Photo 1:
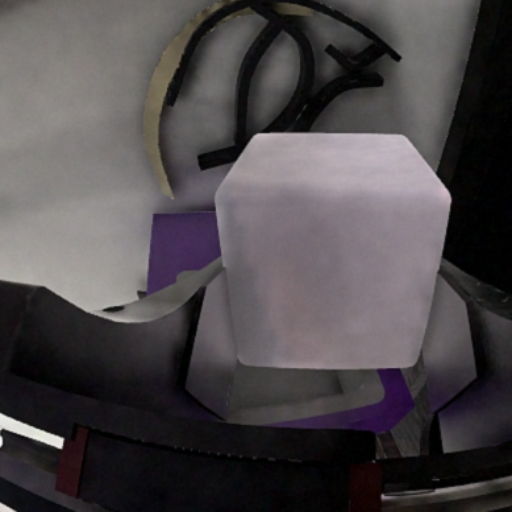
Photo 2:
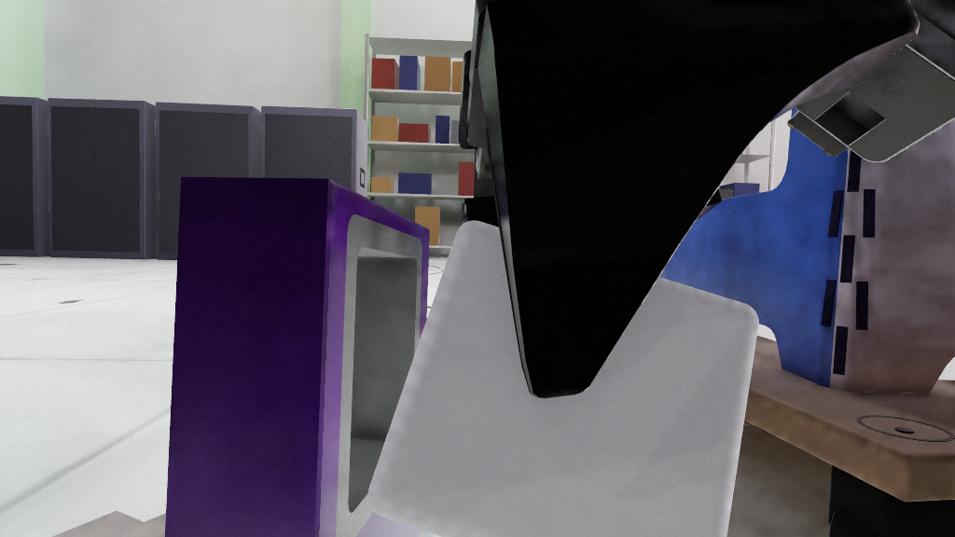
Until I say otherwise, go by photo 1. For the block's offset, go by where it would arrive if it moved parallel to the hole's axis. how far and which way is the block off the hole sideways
22.8 mm right
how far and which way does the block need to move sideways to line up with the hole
22.8 mm left
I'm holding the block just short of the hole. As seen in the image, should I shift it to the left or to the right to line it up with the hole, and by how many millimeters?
To the left, 22.8 mm
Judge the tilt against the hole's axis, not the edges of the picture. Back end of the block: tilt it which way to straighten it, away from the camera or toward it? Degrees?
Toward the camera, 12.5°
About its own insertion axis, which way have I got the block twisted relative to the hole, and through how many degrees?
Clockwise, through 16.9 degrees.
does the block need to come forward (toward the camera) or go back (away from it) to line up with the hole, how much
forward, 7.2 mm
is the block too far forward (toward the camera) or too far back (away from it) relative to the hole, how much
too far back, 7.2 mm
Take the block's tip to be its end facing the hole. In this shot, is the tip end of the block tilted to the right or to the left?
It's tilted to the right.
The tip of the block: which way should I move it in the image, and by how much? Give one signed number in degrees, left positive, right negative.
10.5°
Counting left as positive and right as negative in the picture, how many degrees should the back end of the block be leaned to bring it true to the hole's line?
-10.5°
